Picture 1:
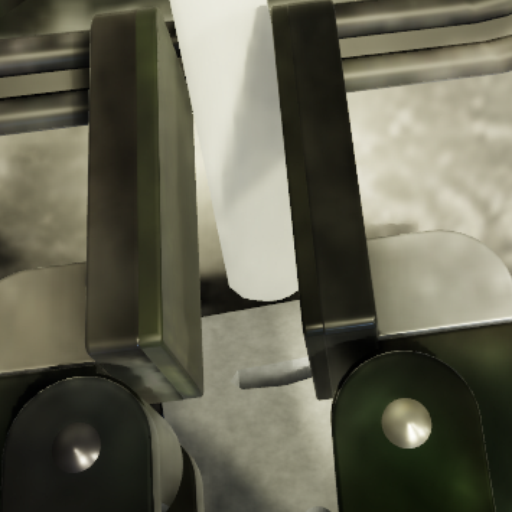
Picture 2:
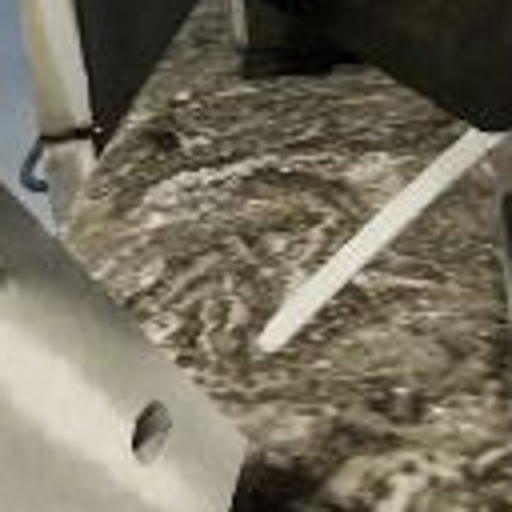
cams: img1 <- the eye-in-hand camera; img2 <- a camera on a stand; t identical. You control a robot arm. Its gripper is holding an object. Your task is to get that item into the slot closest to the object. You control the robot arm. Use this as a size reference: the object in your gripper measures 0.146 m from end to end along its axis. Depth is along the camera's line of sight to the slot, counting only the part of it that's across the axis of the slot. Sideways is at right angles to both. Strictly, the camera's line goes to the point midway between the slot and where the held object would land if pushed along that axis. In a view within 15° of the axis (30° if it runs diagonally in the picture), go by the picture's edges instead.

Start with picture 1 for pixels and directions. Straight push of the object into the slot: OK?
No. Swing the object's back end 6.3° right and 8.0° farther from the camera, pivoting on its leading end. Then push it straight in.
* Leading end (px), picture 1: [279, 295]
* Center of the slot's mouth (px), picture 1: [280, 374]
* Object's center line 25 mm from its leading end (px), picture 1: [253, 188]
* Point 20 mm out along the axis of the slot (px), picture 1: [276, 290]
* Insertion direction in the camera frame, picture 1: [0.00, 0.73, 0.69]
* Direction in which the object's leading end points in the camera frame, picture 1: [0.10, 0.62, 0.78]
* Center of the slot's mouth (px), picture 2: [150, 430]
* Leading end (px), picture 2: [262, 344]
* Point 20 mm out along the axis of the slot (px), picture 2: [270, 338]
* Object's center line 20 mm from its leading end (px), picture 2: [383, 225]
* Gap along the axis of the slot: 19 mm
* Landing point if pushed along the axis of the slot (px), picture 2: [149, 432]
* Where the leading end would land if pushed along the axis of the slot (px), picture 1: [283, 373]
